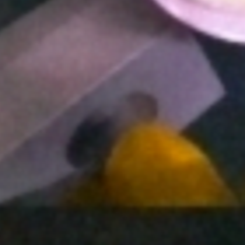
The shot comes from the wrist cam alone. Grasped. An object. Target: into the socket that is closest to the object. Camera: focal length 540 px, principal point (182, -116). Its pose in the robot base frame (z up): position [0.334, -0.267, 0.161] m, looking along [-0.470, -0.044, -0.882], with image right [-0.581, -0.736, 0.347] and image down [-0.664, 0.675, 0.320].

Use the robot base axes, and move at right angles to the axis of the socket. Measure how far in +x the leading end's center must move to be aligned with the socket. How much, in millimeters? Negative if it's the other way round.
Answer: -1.8
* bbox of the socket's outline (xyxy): [65, 92, 158, 169]
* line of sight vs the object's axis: 61°
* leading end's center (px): (137, 128)
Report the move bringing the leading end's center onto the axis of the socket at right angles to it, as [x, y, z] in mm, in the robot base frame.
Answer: [-1.8, 7.3, -0.4]
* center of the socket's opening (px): (114, 131)
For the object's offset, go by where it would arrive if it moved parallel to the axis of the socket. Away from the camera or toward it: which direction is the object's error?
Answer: Toward the camera.
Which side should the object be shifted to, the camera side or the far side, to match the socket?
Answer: The far side, 4.2 mm.
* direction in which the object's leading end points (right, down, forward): [-0.33, -0.56, 0.76]
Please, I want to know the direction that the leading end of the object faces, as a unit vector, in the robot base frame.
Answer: [0.21, -0.17, -0.96]
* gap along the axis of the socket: 6.1 mm
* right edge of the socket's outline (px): (158, 100)
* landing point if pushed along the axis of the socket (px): (128, 112)
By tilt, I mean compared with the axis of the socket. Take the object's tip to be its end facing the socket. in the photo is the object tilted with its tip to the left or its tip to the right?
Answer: right
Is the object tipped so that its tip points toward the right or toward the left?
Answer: Its tip points toward the right.
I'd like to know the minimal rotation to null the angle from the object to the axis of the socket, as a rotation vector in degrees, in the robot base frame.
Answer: [11, -5, 3]
